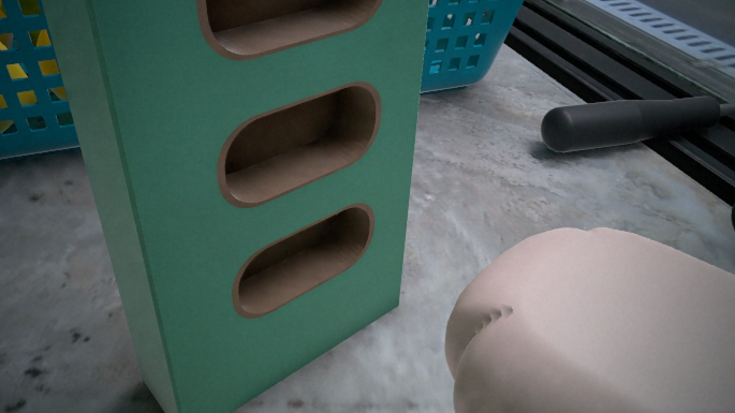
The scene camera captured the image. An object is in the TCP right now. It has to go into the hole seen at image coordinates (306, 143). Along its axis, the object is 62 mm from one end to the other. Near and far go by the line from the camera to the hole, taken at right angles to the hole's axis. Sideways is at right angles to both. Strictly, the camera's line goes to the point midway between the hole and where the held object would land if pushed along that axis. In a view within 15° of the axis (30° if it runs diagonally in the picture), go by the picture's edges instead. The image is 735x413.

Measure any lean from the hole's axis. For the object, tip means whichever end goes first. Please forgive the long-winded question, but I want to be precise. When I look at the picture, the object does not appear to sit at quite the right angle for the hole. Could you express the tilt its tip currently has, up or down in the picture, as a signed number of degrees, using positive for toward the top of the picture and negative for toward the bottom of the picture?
-6°

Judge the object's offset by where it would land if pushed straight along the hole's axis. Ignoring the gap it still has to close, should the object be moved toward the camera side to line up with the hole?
No

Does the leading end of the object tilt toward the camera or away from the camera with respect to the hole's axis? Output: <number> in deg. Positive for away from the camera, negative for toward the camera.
-1
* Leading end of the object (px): (480, 287)
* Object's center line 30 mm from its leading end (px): (685, 404)
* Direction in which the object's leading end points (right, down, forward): [-0.73, -0.38, 0.57]
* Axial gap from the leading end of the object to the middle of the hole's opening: 61 mm
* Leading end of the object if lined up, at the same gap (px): (521, 295)
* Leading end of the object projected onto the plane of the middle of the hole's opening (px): (255, 122)
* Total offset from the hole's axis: 16 mm
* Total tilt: 6 degrees
